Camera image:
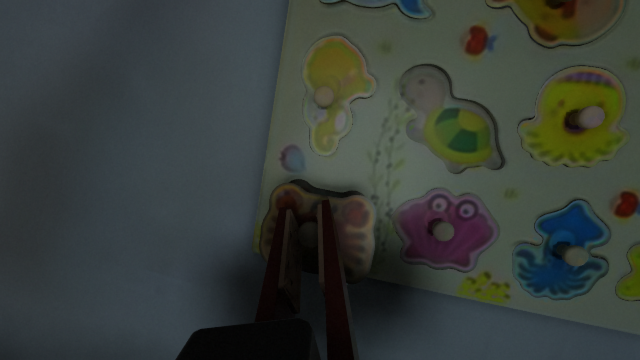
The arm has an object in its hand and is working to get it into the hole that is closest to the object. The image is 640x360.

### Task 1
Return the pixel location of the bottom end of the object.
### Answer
[318, 230]

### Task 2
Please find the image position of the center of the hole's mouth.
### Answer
[322, 217]

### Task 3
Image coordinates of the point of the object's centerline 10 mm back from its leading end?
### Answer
[315, 231]

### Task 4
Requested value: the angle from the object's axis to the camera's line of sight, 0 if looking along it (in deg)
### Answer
9

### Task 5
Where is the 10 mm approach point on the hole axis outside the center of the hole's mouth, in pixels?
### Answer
[320, 221]

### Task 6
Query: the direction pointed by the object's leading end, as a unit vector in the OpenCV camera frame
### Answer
[0.14, 0.12, 0.98]

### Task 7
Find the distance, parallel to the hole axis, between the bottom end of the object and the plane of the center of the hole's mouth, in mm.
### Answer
34.9 mm

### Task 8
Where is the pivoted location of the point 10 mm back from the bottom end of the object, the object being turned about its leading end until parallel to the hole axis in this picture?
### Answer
[316, 236]

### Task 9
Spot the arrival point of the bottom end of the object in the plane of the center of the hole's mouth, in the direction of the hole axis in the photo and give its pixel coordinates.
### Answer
[323, 213]

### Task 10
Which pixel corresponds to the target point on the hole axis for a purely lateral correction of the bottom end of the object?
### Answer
[316, 235]

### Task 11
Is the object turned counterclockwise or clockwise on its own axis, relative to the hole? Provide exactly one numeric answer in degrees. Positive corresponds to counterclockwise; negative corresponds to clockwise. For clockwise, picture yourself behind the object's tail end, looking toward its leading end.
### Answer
3

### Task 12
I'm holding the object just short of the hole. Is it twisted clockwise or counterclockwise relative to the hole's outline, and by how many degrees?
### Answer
Counterclockwise, 3 degrees.

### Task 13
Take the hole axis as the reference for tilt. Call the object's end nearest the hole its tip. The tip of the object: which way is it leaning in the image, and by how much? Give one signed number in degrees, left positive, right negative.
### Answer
-7°

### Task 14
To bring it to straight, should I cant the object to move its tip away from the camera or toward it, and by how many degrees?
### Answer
Tip toward the camera, 13°

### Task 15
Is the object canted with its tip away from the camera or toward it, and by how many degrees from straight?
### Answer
Tip away from the camera, 13°

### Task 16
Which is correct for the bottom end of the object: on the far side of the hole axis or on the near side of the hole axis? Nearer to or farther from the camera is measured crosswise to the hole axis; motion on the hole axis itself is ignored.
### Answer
near side

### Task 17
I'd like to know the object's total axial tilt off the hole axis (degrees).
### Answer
14
